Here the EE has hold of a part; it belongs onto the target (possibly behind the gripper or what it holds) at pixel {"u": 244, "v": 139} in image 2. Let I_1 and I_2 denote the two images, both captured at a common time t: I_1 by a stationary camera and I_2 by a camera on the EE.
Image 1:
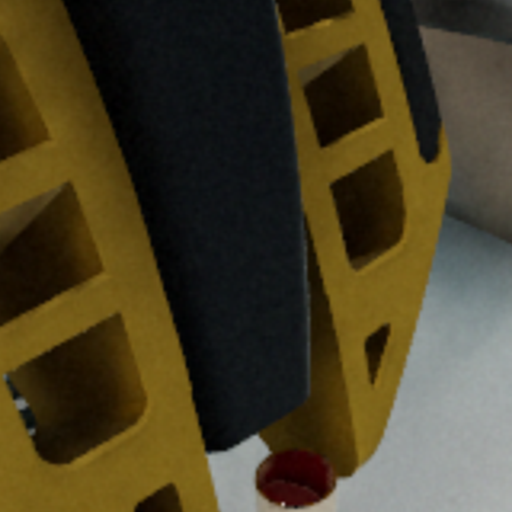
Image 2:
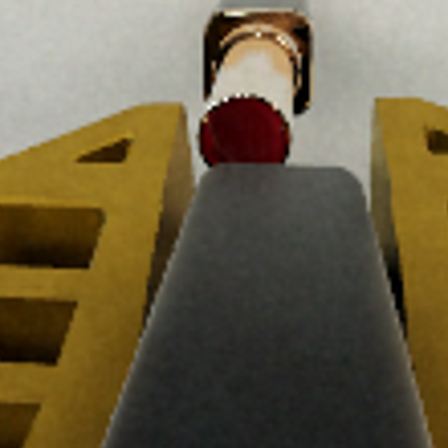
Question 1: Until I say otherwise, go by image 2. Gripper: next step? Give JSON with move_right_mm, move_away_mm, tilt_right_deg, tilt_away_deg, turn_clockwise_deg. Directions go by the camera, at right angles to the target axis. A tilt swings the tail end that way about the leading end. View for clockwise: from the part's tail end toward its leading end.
{"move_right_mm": -4.1, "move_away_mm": -6.7, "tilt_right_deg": 0, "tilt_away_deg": 2, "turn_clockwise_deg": 0}
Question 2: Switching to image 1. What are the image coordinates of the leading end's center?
(221, 389)
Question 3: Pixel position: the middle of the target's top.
(296, 476)
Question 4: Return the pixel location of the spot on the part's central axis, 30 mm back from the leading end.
(178, 102)
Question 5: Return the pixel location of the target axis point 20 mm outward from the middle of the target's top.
(286, 313)
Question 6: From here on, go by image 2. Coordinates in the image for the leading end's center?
(278, 243)
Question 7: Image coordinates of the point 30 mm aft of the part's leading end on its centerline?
(271, 404)
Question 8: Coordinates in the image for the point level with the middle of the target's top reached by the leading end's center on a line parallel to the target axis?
(280, 208)
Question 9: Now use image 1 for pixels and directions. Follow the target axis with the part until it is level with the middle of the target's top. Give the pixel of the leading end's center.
(230, 460)
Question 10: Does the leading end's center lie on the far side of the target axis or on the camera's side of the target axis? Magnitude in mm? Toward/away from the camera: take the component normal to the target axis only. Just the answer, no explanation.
far side, 3 mm
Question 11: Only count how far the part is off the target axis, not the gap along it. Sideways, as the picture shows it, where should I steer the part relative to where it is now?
Further right
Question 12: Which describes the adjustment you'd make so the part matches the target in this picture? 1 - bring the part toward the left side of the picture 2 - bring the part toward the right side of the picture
2
